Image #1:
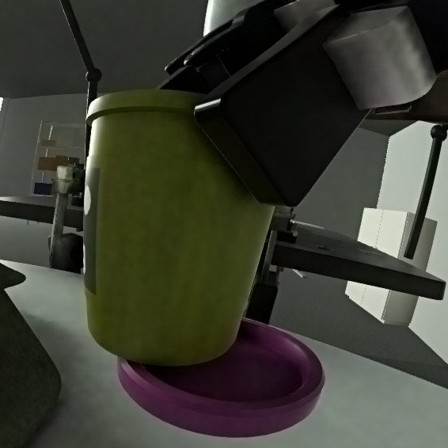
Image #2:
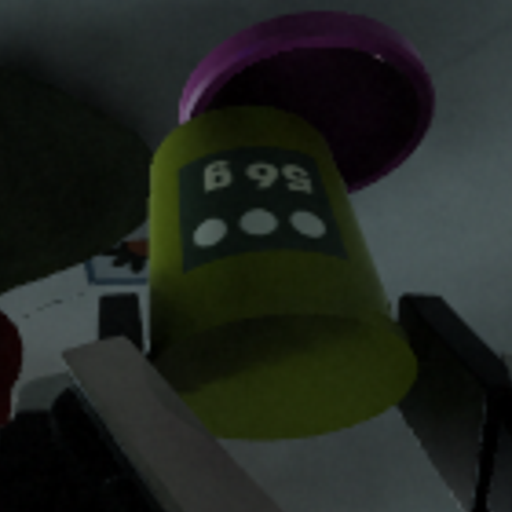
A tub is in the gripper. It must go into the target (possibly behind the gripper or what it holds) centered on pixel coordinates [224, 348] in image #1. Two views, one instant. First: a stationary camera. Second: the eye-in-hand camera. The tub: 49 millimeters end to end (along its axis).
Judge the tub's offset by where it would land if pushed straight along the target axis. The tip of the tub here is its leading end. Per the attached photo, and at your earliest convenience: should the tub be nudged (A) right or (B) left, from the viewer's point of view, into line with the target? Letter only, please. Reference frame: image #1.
A
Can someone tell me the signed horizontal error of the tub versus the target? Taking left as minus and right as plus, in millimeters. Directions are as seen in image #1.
-16 mm
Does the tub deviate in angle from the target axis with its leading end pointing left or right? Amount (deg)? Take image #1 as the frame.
1.0 degrees right
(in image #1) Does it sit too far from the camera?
Yes.
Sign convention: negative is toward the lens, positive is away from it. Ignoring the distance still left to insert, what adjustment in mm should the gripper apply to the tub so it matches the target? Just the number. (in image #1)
-5
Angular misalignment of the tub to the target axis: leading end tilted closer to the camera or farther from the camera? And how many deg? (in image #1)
0.3 degrees farther
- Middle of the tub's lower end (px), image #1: [162, 329]
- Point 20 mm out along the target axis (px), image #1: [238, 267]
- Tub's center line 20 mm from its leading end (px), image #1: [169, 250]
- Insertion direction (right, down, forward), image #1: [-0.18, 0.96, 0.23]
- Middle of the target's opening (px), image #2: [307, 128]
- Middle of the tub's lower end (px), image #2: [239, 164]
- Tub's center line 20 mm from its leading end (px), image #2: [249, 244]
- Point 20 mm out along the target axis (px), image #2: [324, 206]
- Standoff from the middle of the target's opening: 1 mm
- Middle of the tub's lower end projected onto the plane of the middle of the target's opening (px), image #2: [239, 162]
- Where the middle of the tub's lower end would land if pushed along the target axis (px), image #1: [161, 332]
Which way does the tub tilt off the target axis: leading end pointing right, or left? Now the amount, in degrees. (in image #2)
0.6 degrees right
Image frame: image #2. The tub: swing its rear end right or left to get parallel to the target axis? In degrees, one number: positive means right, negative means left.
0.6
